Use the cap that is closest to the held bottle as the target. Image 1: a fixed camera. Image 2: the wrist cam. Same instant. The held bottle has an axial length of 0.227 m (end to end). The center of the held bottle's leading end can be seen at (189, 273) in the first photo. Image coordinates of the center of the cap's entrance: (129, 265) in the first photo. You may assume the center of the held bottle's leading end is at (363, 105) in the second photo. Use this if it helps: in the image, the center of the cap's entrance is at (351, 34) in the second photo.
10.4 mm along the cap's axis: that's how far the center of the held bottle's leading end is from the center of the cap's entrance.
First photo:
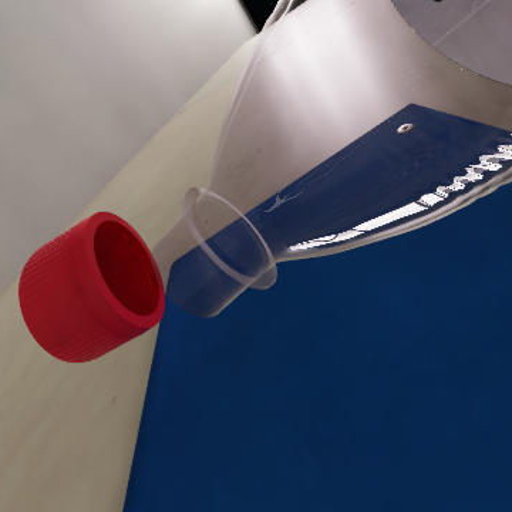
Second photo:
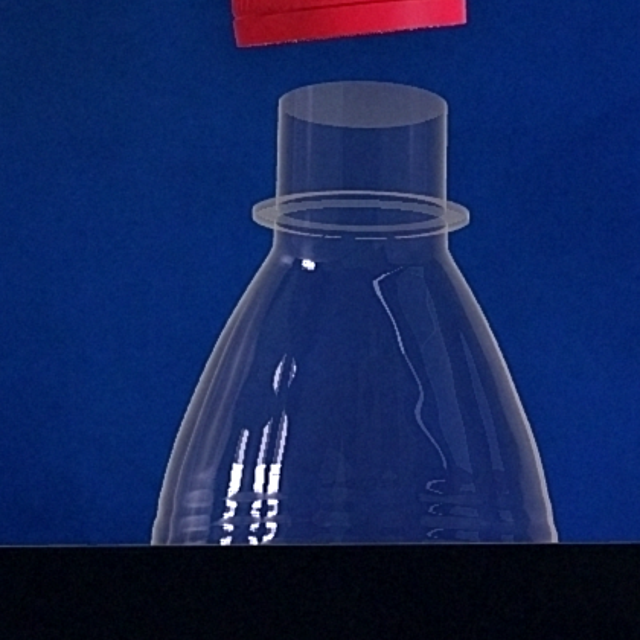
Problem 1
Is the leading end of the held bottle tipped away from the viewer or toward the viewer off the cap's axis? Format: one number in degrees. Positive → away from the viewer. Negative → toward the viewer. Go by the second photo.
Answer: 19
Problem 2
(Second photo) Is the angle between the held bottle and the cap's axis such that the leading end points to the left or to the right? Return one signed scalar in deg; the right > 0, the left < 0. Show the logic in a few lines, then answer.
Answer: Leading end at (363, 105)
50 mm back along its center line: (356, 441)
If it were straight, that would be at (394, 421)
The difference has a component of 38.2 px to the left
At about 6.54 px/mm, that's 38.2 / 6.54 = 5.8 mm
Its tail end leans asin(5.8 / 50) = 7° that way, so its leading end points to the right
Final answer: 7
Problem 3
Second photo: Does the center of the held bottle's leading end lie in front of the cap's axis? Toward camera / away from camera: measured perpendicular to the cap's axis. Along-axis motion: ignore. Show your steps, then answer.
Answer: The second photo: leading end at (363, 105), cap at (351, 34)
The first photo: leading end at (189, 273), cap at (129, 265)
Let g be the gap along the axis, d the offset away from the second photo's camera, and s the offset to the right in the second photo
s ≈ 0.6 mm
In the second photo it looks 10.5 mm out along the axis: 1.0 g + 0.01 d = 10.5
In the first photo it looks 10.3 mm across the axis (down is positive): 0.89 d - 0.45 s = 10.3
Solving: g = 10.4 mm, d = 11.9 mm
Final answer: No
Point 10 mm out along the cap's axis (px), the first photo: (163, 245)
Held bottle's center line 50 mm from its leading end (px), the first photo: (326, 141)
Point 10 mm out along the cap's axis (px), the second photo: (358, 108)
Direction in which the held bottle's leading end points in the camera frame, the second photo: [0.02, -1.00, 0.10]
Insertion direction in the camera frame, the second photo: [-0.10, -0.97, -0.23]
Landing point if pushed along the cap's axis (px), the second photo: (355, 34)
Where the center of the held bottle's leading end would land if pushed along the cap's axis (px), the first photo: (156, 293)
